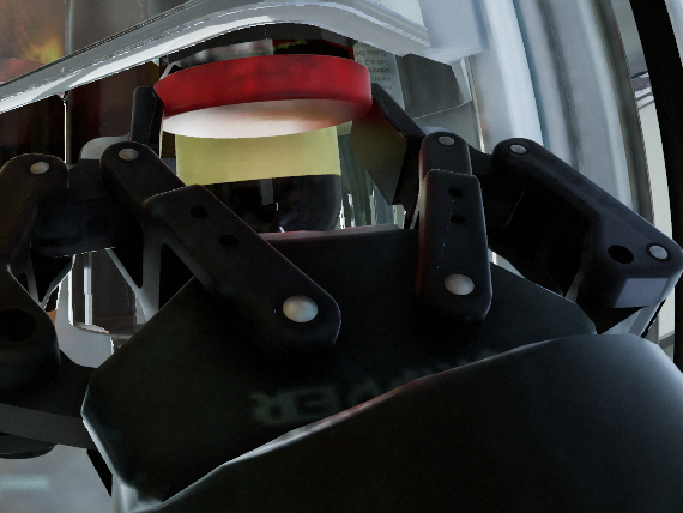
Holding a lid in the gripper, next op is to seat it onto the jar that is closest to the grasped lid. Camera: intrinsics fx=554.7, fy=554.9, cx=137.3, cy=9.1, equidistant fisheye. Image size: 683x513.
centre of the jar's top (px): (259, 72)
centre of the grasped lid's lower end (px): (261, 85)
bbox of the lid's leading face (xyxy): [152, 53, 368, 107]
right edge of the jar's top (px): (356, 61)
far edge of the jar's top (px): (261, 94)
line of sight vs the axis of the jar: 75.1°
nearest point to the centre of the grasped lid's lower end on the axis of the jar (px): (260, 82)
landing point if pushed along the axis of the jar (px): (260, 75)

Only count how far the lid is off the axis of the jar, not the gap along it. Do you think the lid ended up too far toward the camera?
No

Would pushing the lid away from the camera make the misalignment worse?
Yes

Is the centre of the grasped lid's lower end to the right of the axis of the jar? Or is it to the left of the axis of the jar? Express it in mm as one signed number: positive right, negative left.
0.2
